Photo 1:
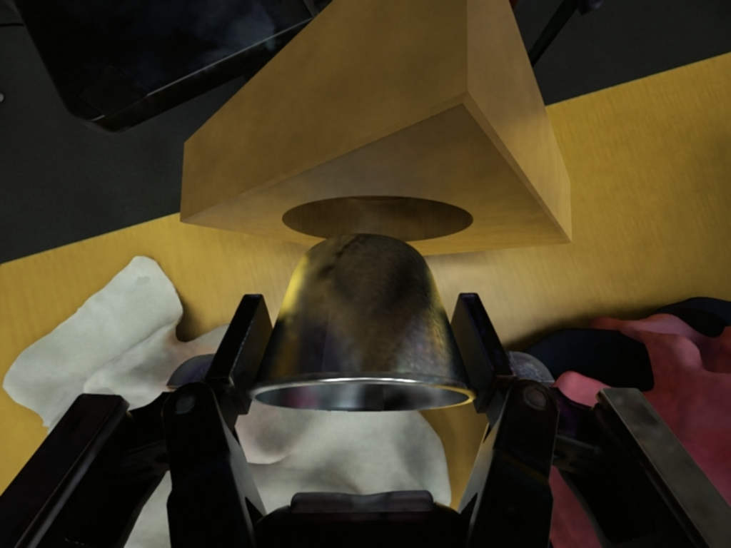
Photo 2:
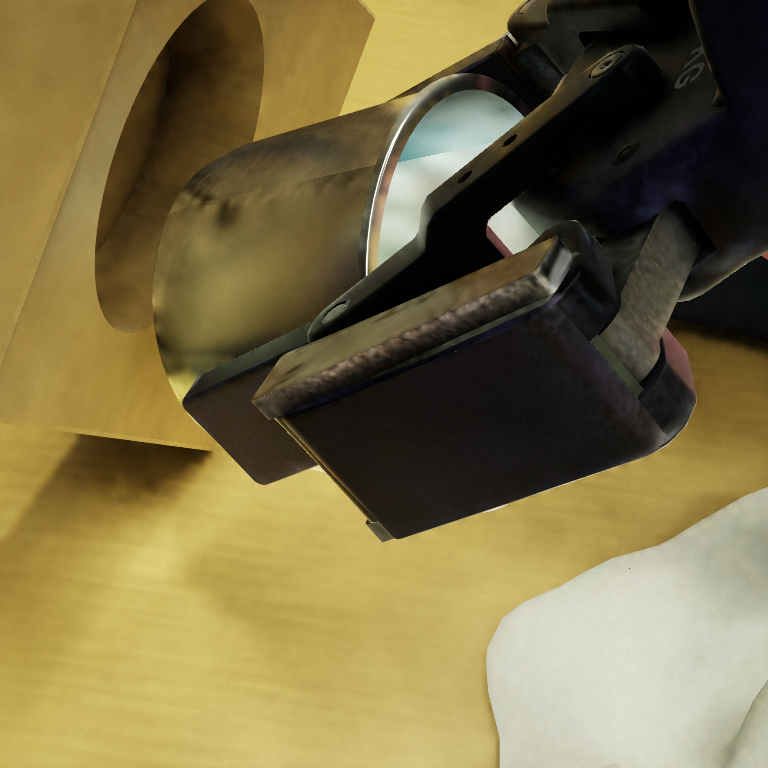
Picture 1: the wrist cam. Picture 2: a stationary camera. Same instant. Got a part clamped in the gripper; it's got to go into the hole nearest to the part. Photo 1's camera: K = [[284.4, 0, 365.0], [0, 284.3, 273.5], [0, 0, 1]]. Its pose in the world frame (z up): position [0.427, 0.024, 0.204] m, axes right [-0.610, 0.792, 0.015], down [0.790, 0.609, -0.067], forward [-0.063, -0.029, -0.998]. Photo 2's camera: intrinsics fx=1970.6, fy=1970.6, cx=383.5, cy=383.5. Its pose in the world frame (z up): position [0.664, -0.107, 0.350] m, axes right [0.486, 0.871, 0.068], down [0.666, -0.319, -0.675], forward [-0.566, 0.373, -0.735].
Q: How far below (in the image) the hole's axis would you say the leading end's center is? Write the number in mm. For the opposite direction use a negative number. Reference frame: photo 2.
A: 21

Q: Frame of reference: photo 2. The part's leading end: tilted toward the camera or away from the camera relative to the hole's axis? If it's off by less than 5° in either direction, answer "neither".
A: Away

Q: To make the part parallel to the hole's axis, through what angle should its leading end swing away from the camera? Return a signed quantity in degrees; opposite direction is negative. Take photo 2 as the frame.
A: -20

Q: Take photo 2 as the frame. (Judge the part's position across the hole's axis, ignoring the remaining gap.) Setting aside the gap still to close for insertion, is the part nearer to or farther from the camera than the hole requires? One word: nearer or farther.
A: farther

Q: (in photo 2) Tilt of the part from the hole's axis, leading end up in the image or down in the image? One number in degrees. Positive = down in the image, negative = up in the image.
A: 18

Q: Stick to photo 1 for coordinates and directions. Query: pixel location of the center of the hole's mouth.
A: (376,226)

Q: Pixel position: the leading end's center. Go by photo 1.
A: (363,269)

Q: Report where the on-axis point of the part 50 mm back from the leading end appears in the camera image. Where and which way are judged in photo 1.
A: (362,384)

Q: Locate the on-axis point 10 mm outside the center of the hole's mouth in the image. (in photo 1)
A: (376,253)

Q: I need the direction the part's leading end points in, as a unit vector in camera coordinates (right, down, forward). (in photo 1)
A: [0.00, -0.86, 0.51]

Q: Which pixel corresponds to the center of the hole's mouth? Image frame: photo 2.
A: (184,165)

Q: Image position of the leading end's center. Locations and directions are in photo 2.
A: (238,301)

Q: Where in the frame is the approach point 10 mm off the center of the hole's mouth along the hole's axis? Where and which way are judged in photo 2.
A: (230,182)

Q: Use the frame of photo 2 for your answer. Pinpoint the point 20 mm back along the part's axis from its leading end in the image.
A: (322,298)

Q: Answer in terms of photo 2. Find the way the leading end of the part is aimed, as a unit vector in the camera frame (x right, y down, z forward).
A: [-0.84, 0.00, 0.53]

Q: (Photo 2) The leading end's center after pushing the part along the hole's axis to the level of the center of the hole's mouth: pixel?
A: (174,277)

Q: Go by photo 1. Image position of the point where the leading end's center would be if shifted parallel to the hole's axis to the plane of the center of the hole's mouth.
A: (363,239)

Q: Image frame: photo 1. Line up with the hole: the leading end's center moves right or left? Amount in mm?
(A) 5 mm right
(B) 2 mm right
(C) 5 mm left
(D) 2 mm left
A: A

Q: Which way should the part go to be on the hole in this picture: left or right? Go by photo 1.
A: right

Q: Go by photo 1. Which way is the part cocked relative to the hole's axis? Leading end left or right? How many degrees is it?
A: Left, 1°
